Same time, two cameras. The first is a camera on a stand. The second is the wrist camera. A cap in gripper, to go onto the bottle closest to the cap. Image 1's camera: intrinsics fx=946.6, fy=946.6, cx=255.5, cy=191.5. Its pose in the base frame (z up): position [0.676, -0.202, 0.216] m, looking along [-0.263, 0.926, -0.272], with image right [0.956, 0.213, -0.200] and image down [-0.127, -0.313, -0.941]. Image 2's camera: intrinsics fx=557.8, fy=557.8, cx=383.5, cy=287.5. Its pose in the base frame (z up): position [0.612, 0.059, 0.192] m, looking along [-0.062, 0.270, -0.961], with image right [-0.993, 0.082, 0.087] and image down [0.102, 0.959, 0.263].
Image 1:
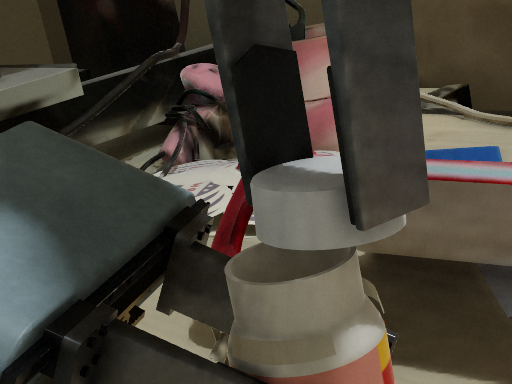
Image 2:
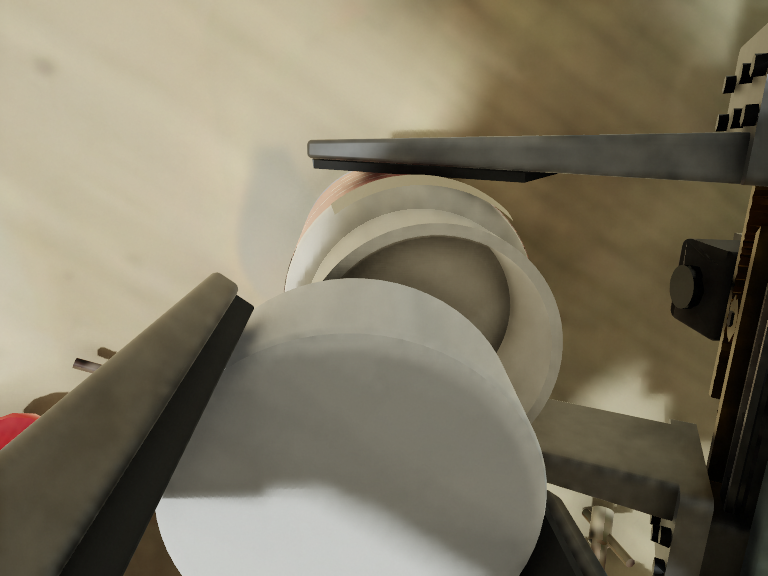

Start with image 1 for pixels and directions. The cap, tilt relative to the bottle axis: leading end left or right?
left
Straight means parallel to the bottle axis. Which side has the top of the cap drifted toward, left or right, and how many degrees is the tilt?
Right, 5.0°
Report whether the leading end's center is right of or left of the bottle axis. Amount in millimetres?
16.1 mm right
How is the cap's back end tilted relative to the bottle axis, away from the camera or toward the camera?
away
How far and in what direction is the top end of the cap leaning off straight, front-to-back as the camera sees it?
2.2° away from the camera
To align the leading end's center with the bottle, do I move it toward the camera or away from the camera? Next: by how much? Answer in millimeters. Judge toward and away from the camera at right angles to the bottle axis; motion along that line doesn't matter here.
5.1 mm toward
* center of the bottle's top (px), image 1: (289,256)
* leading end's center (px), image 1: (330,226)
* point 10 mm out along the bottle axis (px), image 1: (284,230)
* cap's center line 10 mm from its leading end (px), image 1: (327,198)
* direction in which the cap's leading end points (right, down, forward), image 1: [0.11, 0.96, 0.24]
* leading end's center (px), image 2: (356,429)
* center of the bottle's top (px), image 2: (432,356)
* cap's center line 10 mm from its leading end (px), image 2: (353,467)
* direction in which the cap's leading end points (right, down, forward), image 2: [-0.02, -0.32, 0.95]
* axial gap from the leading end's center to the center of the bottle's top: 6.3 mm
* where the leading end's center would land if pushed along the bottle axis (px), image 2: (354,410)
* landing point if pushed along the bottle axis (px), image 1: (333,243)
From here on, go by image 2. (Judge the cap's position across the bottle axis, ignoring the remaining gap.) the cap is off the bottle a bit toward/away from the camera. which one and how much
away, 6.6 mm
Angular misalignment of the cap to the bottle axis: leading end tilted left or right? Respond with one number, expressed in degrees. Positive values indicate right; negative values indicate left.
+4.8
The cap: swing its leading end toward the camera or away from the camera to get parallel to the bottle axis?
away
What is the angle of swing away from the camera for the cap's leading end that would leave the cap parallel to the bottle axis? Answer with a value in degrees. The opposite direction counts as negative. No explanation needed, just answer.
+2.6
